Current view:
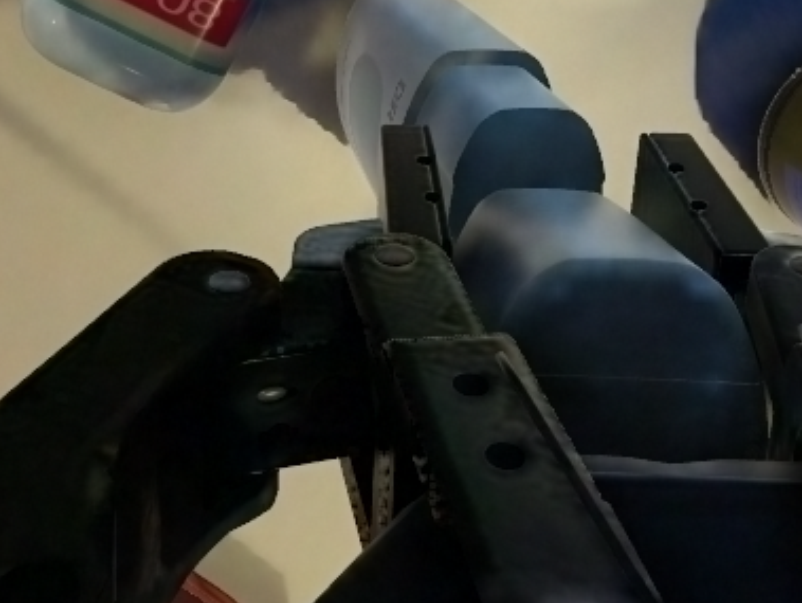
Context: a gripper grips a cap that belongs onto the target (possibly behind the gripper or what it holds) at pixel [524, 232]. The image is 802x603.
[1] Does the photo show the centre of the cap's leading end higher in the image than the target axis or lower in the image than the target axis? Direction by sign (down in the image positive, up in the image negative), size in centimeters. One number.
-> +0.88
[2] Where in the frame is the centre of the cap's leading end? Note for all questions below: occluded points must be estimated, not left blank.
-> (540, 349)
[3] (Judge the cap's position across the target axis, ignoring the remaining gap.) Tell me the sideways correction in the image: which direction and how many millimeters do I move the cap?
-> Right, 3.8 mm
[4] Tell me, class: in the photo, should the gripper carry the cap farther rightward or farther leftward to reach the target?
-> It should carry it farther rightward.
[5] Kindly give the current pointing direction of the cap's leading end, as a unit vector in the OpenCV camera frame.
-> [0.03, -0.05, 1.00]
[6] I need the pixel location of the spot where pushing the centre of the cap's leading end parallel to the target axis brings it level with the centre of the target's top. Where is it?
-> (498, 286)
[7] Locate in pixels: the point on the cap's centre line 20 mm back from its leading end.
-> (570, 399)
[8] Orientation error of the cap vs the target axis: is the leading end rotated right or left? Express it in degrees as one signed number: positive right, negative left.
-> +8
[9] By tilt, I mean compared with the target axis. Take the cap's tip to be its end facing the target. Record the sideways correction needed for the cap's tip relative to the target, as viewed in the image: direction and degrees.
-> Left, 8°
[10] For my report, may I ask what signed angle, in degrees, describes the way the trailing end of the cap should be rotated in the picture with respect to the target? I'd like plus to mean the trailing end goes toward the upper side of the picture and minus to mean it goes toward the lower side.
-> -11°
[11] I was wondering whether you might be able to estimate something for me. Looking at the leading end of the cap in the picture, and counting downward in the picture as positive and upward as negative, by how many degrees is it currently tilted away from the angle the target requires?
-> +11°
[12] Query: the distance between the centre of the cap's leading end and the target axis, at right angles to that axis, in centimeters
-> 0.95
